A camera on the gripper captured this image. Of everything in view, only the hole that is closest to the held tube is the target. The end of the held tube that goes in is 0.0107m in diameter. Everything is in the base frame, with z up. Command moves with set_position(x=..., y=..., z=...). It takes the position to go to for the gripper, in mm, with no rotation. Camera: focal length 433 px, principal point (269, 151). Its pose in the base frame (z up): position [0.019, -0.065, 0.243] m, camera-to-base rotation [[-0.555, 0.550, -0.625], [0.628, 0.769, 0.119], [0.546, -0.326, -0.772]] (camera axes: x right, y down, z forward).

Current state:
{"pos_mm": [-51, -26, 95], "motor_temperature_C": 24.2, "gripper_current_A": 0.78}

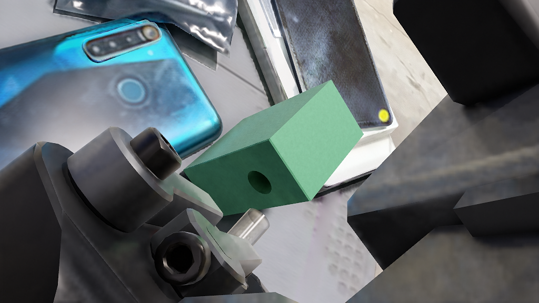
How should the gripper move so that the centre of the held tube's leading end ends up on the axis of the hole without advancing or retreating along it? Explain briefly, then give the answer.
Now at [-51, -26, 95]
Move by [0, -9, -3]
x: -51 + 0 = -51
y: -26 - 9 = -35
z: 95 - 3 = 92
Final answer: set_position(x=-51, y=-35, z=92)
